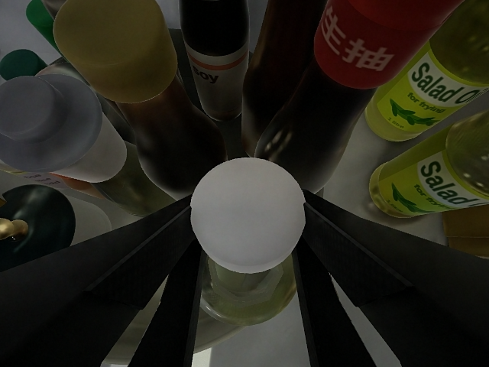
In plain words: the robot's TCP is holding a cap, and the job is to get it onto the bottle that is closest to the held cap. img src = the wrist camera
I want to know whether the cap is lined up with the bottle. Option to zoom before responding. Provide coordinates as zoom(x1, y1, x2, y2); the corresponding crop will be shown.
zoom(110, 97, 380, 367)
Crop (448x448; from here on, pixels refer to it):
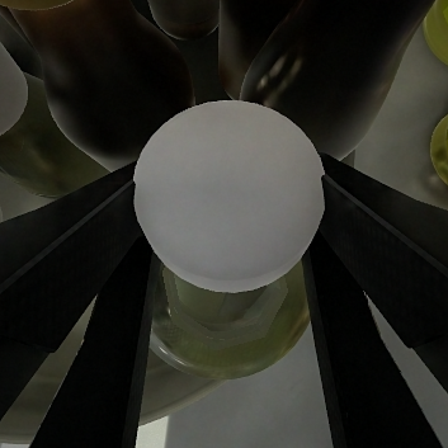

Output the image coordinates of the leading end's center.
[229, 204]

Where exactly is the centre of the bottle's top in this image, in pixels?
[225, 281]

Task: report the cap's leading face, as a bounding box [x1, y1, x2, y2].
[144, 132, 315, 293]

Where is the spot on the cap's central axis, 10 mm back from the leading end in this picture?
[229, 180]

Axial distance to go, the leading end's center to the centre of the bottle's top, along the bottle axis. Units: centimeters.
Hard to tell when looking along the axis: roughly 1.10 to 2.20 cm. A look from the side would help.

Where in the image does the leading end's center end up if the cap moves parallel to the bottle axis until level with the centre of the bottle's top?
[227, 211]

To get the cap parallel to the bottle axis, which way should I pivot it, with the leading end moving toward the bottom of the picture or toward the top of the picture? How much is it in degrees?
up, 16.5°

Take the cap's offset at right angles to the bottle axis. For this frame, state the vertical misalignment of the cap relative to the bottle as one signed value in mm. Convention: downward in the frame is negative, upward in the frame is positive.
+14.3 mm

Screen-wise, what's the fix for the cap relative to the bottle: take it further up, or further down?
Take it further down on the screen.

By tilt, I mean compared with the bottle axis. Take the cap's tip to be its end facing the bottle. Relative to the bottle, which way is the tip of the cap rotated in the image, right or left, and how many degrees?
Right, 2.0 degrees

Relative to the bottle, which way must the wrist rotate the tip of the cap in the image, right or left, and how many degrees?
Left, 2.0 degrees
